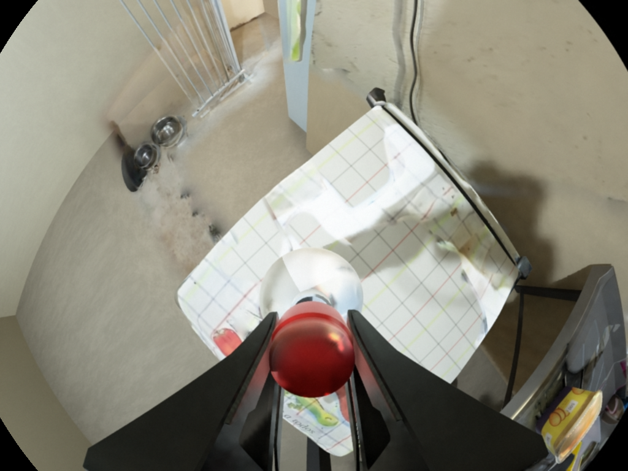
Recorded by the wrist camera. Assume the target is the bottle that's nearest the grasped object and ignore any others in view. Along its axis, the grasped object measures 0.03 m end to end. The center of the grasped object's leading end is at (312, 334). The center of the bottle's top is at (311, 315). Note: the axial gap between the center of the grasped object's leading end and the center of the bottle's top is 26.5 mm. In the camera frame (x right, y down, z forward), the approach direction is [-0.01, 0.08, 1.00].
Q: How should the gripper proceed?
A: Move the grasped object 1.6 mm up in the image. Then slide it straight on.
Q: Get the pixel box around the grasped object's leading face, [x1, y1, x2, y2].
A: [277, 300, 346, 365]
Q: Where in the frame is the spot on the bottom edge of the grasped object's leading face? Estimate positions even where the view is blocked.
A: (312, 365)
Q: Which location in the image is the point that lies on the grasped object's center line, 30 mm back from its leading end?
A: (312, 365)
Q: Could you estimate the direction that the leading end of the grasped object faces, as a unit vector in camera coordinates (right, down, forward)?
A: [-0.01, 0.08, 1.00]
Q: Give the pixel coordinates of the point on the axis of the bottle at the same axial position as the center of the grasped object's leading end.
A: (311, 330)
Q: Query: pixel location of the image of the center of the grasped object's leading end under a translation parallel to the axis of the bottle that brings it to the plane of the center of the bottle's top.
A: (311, 318)
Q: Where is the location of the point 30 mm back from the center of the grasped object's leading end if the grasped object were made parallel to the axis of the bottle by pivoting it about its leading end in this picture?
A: (312, 365)
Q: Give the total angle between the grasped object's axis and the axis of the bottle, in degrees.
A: 0°
